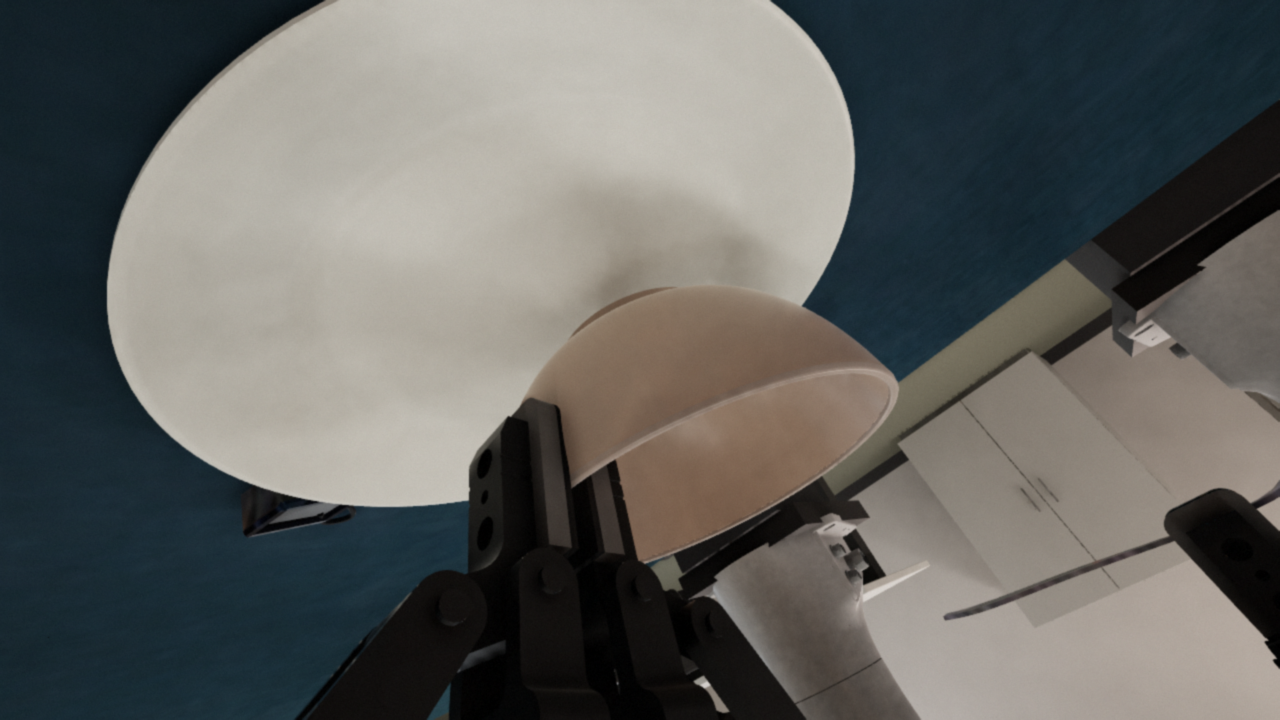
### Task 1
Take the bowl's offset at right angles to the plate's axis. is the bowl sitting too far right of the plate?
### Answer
yes

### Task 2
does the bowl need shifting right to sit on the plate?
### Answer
no

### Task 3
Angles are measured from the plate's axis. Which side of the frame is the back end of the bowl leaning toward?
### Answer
Left

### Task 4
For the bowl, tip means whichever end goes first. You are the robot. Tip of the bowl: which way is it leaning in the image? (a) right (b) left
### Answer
a

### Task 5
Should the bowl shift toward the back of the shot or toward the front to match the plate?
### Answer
Toward the front

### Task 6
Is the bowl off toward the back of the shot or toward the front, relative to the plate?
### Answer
Toward the back
